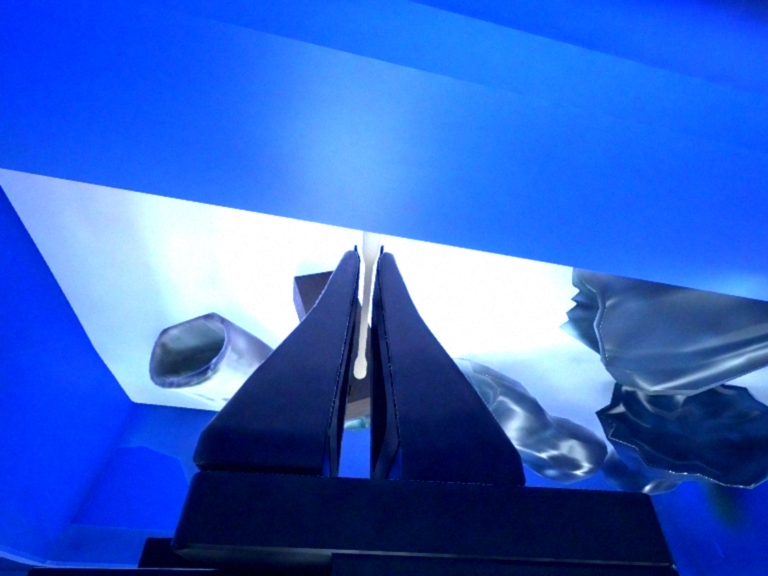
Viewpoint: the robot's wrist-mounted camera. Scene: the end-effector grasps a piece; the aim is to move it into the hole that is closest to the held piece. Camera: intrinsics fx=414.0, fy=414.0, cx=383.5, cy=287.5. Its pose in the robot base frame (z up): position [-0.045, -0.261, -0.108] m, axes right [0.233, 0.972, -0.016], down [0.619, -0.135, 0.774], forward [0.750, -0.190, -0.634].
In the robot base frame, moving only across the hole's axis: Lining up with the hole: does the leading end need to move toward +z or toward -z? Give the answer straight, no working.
+z

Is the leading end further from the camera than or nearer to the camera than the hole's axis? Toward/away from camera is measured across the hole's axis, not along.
further

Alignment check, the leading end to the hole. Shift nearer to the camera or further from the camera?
nearer

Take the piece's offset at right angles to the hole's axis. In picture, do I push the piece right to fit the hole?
No

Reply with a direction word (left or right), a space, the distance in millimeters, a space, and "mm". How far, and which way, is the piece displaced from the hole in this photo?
right 3.4 mm

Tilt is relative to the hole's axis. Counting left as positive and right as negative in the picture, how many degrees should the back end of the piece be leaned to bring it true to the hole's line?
-7°

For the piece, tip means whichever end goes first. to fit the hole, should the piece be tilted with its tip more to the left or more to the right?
left

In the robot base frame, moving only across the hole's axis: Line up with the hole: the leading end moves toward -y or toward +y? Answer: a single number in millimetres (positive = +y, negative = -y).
-3.7

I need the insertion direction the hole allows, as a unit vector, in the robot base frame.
[0.91, -0.42, 0.00]

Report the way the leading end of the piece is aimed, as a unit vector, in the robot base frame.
[0.95, -0.32, 0.04]

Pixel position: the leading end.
[359, 377]

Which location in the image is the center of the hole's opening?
[346, 390]

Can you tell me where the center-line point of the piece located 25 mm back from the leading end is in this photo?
[362, 341]

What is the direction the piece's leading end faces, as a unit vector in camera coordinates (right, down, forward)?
[-0.09, 0.66, 0.75]

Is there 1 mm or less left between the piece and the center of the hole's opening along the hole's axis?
no

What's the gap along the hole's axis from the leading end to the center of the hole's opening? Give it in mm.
6.9 mm

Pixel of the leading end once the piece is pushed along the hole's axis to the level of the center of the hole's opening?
[357, 384]

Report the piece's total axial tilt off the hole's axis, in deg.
7
